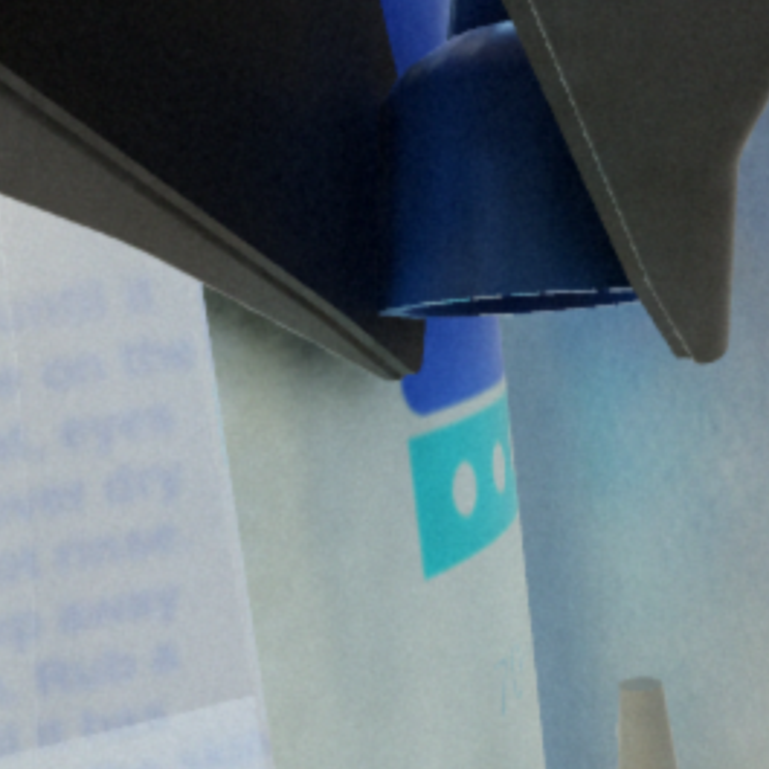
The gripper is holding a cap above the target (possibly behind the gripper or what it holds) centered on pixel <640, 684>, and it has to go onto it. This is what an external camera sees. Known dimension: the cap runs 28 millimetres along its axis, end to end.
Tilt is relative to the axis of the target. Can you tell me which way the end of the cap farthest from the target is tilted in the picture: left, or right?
Right
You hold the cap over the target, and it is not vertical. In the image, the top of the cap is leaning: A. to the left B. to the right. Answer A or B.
B
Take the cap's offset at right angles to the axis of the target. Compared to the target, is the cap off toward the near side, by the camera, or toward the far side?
Toward the far side, 1.2 mm.
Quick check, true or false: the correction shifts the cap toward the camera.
True
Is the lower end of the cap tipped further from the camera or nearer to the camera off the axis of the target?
nearer
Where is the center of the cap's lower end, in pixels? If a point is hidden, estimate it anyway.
[527, 304]
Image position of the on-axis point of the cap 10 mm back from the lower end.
[521, 150]
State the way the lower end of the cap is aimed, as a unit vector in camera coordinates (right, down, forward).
[0.06, 0.99, 0.12]
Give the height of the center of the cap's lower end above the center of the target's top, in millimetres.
26.7
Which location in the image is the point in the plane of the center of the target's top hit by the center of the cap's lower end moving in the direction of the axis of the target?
[564, 683]
